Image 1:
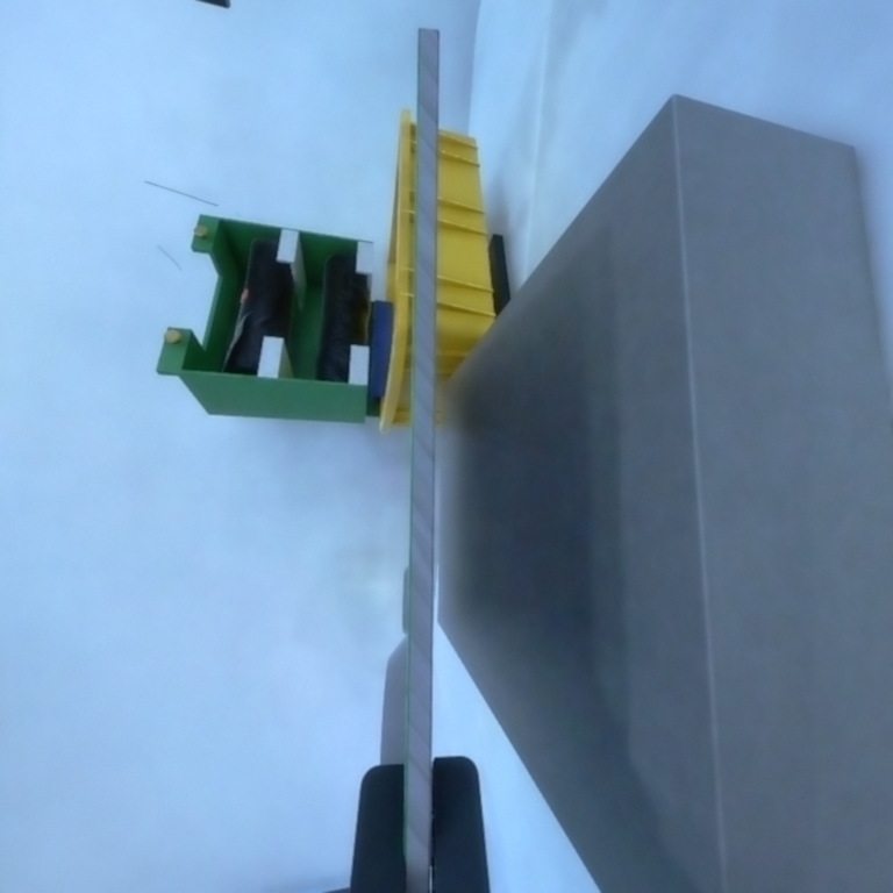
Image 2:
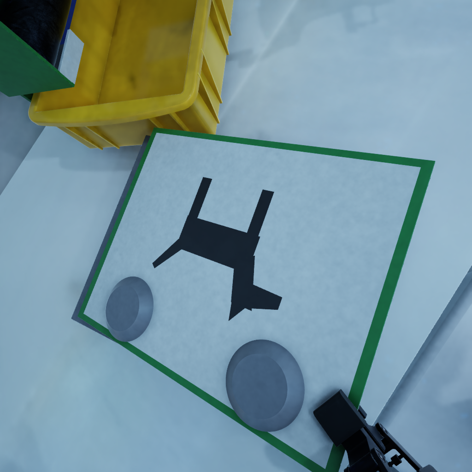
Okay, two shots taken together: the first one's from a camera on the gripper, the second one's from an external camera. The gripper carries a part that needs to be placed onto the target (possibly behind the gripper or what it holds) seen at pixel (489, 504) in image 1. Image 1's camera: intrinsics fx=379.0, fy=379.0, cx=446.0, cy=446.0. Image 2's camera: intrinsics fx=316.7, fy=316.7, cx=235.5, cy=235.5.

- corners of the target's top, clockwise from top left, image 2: (145, 134), (414, 189), (333, 459), (69, 319)
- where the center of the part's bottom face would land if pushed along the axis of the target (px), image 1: (499, 496)
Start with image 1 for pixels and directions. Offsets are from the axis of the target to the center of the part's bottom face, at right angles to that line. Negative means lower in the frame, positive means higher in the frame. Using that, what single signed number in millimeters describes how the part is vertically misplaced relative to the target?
+3.8 mm
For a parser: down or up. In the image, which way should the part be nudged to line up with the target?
down
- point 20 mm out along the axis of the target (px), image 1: (451, 504)
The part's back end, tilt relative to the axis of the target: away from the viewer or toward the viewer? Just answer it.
away
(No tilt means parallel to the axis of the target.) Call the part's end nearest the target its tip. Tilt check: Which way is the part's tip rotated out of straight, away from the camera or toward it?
The tip is rotated 9° toward the camera.
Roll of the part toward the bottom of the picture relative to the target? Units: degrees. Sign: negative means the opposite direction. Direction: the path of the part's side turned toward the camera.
1
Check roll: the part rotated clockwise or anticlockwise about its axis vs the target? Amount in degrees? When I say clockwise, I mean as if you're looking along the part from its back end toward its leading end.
1 degree clockwise
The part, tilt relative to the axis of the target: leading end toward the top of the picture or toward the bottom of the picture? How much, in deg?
1 degree up
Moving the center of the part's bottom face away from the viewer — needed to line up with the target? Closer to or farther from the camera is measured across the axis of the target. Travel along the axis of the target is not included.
yes
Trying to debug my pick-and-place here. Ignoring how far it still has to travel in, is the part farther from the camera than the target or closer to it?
Closer
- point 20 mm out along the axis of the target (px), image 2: (210, 259)
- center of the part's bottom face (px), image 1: (424, 495)
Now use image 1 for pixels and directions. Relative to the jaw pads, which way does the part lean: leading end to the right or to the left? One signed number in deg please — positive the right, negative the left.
90
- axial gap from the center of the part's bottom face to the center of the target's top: 35.7 mm
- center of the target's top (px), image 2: (219, 262)
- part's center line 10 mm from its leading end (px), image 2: (213, 253)
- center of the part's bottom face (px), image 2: (220, 256)
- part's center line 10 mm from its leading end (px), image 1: (402, 495)
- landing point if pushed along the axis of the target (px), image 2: (236, 263)
